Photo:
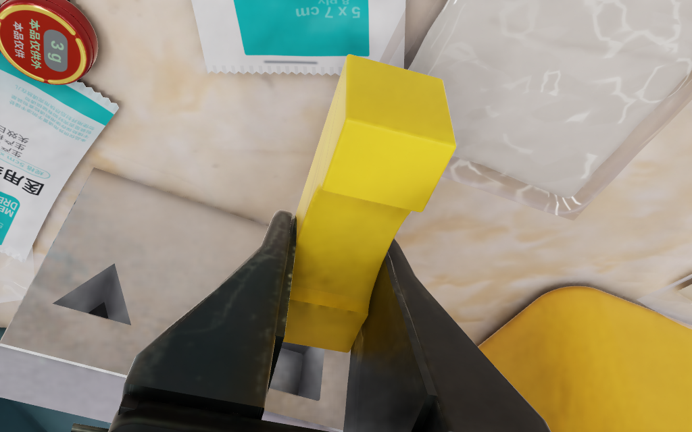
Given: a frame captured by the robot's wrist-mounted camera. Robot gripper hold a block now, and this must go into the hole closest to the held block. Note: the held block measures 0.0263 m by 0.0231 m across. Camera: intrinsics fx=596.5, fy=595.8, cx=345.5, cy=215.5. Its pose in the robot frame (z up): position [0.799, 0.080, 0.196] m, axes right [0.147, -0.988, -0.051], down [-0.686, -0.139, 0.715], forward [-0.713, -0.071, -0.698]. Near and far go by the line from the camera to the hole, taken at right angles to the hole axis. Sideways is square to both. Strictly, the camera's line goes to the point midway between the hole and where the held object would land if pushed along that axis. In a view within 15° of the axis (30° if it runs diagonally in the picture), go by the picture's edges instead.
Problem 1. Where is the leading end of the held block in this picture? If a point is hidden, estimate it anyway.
(311, 310)
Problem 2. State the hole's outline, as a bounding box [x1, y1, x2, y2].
[240, 301, 327, 401]
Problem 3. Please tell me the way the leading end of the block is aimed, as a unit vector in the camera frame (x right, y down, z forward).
[-0.28, 0.69, 0.66]
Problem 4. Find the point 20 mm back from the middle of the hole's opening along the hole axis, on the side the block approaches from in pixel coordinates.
(309, 319)
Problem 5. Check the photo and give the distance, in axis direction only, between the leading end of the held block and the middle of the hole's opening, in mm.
27.7
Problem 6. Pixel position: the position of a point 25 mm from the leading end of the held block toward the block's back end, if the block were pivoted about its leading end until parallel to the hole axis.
(346, 261)
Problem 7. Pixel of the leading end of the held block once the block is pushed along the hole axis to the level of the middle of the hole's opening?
(280, 353)
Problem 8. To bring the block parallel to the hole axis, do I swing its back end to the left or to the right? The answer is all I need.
Right
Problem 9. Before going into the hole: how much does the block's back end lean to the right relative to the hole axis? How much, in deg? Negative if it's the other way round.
-8
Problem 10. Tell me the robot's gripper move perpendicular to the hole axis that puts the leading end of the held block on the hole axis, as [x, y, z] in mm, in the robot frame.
[-0.5, -1.9, -2.1]
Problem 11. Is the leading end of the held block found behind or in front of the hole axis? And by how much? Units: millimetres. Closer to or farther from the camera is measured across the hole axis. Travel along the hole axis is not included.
2.7 mm in front
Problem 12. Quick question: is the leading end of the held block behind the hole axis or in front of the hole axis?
In front
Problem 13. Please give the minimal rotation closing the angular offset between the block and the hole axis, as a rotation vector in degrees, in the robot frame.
[-1, -3, -8]
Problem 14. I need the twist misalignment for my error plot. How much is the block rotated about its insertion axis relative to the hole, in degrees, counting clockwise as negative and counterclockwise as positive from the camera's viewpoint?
2°
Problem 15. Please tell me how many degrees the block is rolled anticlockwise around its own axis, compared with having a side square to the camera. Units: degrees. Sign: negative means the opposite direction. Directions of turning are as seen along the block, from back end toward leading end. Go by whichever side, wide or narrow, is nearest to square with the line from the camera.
15
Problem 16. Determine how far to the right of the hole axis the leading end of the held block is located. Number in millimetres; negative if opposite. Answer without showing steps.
-0.9
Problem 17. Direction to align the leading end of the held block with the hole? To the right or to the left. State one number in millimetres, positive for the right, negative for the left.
0.9
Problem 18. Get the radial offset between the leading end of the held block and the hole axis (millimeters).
2.9
